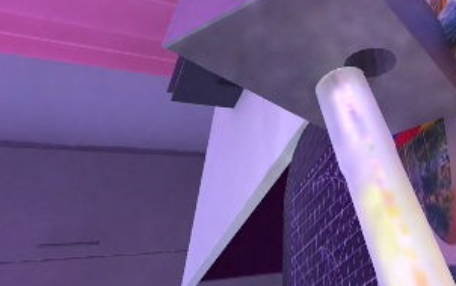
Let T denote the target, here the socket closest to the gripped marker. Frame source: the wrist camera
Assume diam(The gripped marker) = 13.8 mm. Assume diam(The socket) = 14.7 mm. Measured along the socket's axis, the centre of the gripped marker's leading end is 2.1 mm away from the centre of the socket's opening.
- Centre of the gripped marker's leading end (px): [338, 79]
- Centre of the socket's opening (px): [370, 63]
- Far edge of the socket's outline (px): [371, 77]
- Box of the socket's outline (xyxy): [344, 48, 396, 77]
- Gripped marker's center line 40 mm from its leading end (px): [400, 244]
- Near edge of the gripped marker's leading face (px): [336, 65]
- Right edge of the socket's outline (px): [397, 60]
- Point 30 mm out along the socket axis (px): [387, 182]
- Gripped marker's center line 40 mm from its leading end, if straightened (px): [350, 263]
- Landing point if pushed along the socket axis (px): [338, 73]
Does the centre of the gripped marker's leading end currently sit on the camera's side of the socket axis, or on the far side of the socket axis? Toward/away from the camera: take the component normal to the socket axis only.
Far side
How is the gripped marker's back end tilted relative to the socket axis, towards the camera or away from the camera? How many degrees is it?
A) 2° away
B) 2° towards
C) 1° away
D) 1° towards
B
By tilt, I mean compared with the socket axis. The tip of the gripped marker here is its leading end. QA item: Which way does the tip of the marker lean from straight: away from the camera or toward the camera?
The tip leans 2° away from the camera.
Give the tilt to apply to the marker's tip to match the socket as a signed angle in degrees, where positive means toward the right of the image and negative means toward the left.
+15°
